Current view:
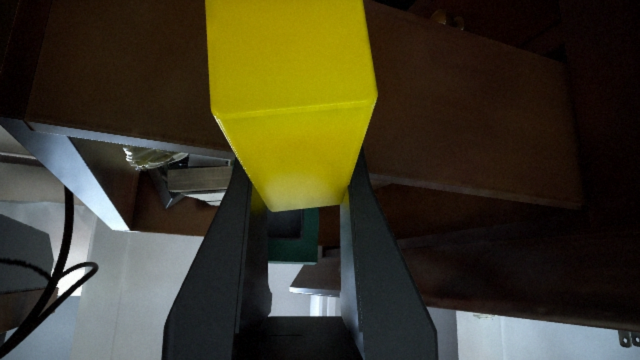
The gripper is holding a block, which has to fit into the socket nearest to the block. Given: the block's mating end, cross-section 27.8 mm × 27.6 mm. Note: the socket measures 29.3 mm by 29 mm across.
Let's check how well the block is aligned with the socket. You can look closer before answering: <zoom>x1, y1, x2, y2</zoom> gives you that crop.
<zoom>150, 0, 490, 340</zoom>
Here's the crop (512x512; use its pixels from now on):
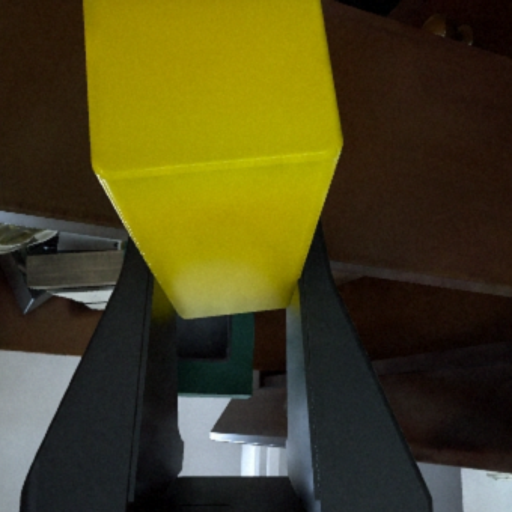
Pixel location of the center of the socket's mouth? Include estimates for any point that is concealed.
x=191, y=319
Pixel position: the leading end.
x=229, y=259
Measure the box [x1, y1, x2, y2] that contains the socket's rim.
[150, 280, 230, 359]
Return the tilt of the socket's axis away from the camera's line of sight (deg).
10
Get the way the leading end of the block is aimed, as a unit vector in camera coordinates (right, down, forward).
[-0.02, 0.25, 0.97]
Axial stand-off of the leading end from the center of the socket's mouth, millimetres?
Hard to tell from nearly end-on: about 75 to 99 mm. A side view would settle it.
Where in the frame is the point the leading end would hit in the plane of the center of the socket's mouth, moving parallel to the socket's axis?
x=222, y=318
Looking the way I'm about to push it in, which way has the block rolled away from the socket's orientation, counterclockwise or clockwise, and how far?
Counterclockwise, 8°.
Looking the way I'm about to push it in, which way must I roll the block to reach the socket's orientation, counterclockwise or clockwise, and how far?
Clockwise, 8°.
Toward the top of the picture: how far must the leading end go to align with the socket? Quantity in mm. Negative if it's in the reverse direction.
-0.6
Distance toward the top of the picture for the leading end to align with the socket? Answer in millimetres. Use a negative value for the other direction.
-0.6
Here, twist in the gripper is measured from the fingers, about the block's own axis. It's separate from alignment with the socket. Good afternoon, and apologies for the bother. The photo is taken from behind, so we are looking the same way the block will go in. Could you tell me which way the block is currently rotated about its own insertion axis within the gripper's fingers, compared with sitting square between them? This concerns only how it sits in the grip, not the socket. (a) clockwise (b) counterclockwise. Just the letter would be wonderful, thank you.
b
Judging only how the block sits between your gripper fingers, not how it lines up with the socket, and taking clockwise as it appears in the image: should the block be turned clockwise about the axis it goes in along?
Yes
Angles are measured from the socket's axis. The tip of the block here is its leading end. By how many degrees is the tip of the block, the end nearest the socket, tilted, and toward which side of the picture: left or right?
3° to the right
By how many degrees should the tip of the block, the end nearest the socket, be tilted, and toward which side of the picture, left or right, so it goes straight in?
3° to the left
